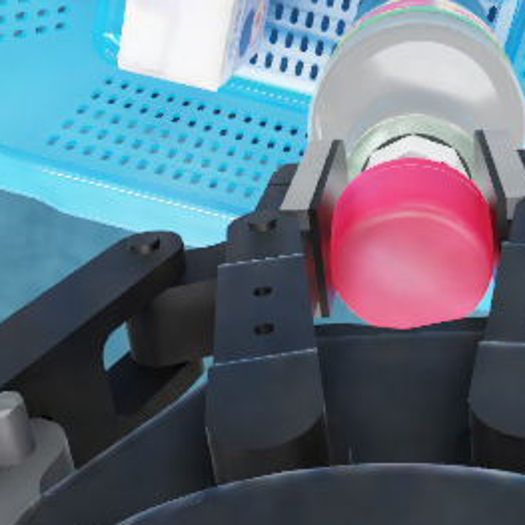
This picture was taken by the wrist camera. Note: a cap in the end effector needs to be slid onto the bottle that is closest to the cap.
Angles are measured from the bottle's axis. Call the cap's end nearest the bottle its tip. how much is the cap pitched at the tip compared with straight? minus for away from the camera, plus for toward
+10°
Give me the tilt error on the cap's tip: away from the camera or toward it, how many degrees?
Toward the camera, 10°
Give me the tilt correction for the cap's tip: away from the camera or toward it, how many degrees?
Away from the camera, 10°
